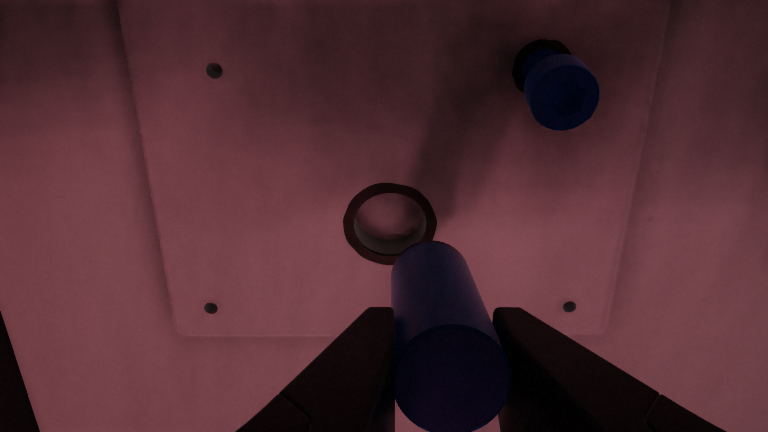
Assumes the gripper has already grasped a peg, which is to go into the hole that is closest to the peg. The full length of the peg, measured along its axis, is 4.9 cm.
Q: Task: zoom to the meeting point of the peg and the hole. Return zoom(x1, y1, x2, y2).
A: zoom(290, 62, 660, 432)
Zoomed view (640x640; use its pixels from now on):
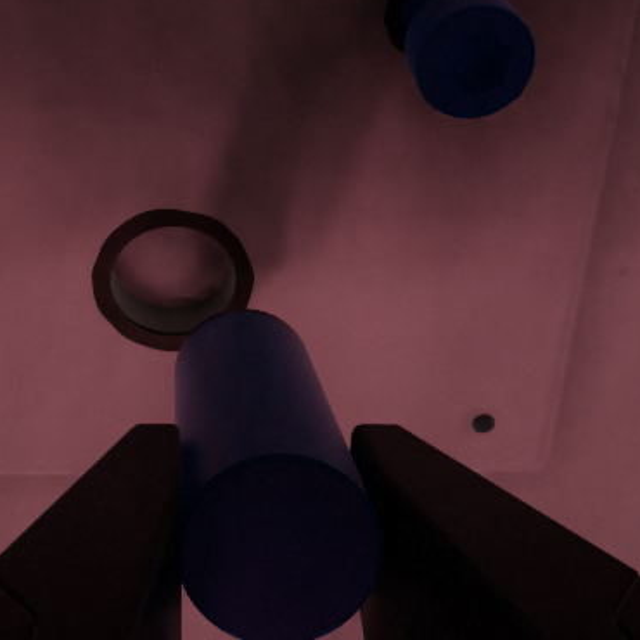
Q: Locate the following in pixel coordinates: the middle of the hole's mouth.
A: (173,282)
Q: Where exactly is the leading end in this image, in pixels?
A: (242,373)
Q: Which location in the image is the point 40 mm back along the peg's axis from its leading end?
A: (269,505)
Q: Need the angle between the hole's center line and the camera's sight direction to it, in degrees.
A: 29°
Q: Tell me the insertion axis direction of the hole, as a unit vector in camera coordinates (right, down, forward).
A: [-0.01, -0.48, 0.88]
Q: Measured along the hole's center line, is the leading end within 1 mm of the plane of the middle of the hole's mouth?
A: No
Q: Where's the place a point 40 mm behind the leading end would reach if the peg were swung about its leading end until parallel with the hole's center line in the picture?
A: (273,626)
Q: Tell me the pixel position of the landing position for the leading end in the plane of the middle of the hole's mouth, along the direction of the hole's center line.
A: (230,274)
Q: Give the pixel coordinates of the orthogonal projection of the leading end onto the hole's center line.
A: (176,382)
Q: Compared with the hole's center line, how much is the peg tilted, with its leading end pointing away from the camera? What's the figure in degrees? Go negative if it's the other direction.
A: 18
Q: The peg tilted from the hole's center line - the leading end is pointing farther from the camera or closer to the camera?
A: Farther
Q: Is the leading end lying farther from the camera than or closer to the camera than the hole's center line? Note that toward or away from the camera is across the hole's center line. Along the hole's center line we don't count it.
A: Closer
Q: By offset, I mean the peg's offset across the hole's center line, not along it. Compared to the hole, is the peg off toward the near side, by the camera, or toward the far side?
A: Toward the near side, 0.6 mm.
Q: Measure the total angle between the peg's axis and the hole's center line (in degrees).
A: 18°
